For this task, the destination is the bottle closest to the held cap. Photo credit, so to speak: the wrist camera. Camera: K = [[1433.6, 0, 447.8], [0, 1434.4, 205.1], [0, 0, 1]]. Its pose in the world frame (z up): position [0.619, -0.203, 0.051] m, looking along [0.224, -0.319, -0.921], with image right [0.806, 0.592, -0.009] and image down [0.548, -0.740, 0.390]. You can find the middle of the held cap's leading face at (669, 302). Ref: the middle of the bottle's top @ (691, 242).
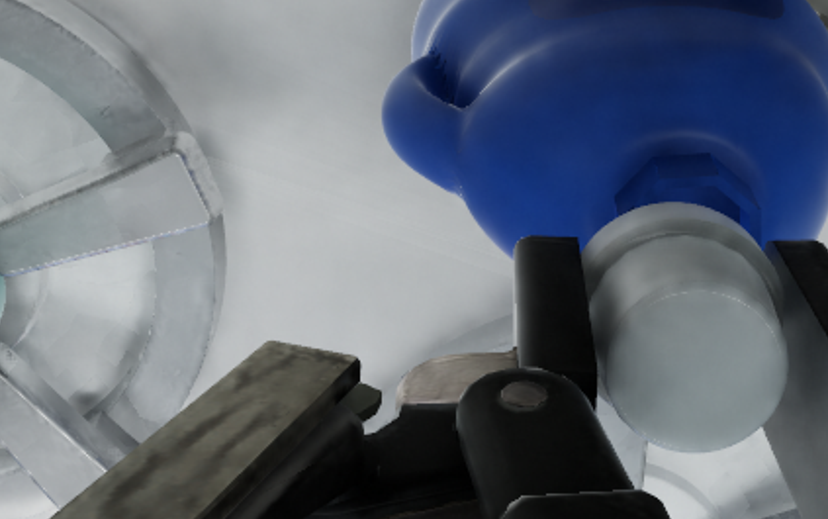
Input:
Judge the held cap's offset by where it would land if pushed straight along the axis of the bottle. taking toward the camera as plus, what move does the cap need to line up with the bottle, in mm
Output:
-2.2 mm
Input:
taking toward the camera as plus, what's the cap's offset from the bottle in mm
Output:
+2.2 mm
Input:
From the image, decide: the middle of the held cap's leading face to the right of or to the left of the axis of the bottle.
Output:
Left
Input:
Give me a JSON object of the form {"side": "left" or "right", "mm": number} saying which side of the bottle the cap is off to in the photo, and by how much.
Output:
{"side": "left", "mm": 4.8}
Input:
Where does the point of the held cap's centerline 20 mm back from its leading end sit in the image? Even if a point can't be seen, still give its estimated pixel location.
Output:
(691, 359)
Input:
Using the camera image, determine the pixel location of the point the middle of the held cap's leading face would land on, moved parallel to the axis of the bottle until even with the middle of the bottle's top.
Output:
(650, 239)
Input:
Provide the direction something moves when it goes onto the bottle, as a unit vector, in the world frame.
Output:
[0.00, 0.00, -1.00]
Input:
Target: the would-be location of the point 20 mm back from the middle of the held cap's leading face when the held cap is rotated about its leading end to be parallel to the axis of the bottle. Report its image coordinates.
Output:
(694, 387)
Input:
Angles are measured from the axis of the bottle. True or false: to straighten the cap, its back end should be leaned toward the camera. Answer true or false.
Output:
false
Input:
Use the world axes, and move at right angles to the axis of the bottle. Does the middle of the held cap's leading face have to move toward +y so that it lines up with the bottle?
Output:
Yes
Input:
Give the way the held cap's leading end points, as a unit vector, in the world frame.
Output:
[0.12, -0.12, -0.99]
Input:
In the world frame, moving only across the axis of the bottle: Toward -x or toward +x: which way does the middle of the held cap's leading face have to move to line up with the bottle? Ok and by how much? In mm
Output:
+x, 4.6 mm
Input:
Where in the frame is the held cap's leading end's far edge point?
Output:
(700, 395)
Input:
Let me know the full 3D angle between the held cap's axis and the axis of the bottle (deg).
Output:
9.5°
